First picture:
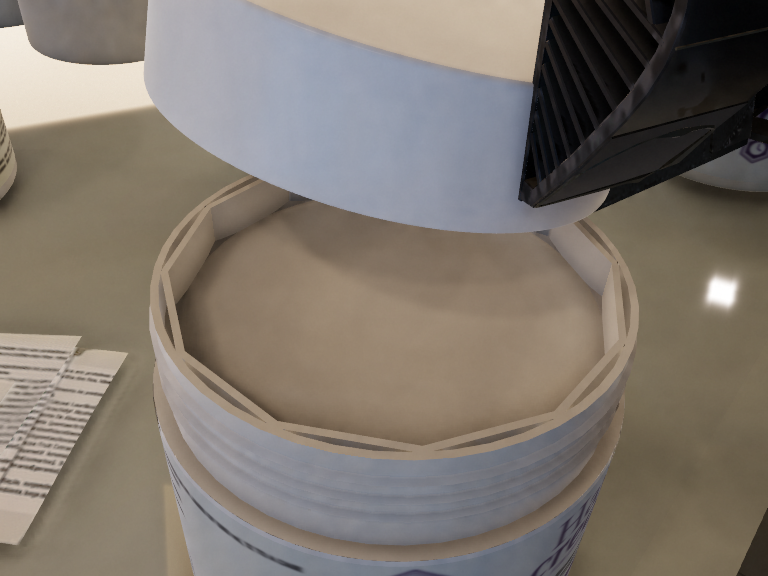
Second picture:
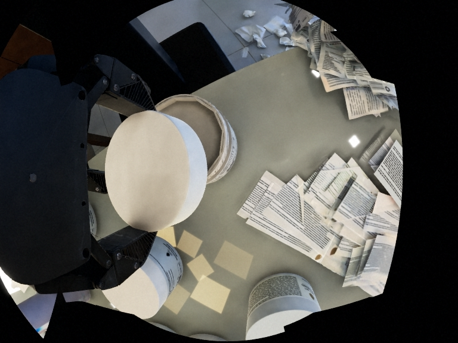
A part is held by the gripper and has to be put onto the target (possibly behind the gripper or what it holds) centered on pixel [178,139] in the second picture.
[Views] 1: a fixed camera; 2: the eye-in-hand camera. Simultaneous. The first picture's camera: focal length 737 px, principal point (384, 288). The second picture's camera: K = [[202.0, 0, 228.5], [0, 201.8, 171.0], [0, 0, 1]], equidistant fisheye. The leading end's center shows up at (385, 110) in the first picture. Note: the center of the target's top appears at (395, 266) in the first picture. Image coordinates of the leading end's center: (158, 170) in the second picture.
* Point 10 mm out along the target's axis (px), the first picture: (398, 225)
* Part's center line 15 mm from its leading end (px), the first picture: (403, 42)
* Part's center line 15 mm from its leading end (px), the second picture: (147, 171)
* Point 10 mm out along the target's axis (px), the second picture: (174, 137)
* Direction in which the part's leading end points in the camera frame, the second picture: [0.35, -0.01, 0.94]
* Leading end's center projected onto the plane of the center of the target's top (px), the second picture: (166, 170)
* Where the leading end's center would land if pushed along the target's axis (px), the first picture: (382, 179)
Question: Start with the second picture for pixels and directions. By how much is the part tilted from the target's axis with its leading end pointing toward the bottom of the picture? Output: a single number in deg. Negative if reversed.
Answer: -2
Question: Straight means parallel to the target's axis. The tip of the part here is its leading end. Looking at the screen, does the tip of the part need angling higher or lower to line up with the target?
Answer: Lower
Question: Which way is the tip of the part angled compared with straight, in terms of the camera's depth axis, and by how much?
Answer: Toward the camera, 13°
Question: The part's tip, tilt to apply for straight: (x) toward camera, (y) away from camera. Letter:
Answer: y
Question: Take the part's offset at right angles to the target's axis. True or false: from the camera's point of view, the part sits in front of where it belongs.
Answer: False
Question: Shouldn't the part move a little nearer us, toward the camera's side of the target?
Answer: Yes
